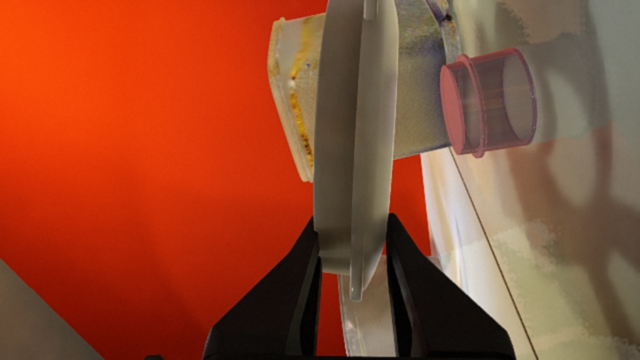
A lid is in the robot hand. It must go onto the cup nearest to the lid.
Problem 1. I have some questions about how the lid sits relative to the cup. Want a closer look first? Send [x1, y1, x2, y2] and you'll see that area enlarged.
[210, 0, 570, 360]
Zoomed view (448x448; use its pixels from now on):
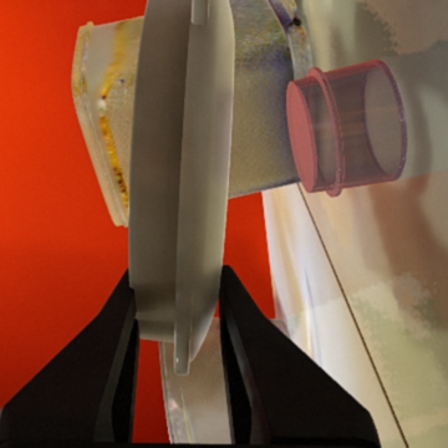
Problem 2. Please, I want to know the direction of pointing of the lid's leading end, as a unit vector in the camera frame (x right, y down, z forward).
[0.99, 0.06, -0.12]
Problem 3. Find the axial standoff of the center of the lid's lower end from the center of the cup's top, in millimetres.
28.1 mm
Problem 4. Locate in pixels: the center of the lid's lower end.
[223, 169]
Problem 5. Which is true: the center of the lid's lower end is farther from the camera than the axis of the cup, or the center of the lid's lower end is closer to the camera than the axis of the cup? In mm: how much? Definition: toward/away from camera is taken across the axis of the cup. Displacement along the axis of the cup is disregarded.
Can't tell exactly from this view: probably between 5.0 mm closer and 6.0 mm farther. A closer look or another angle would help.
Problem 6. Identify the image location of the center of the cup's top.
[299, 138]
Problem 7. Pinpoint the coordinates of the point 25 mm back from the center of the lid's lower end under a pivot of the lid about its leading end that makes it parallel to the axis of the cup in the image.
[155, 182]
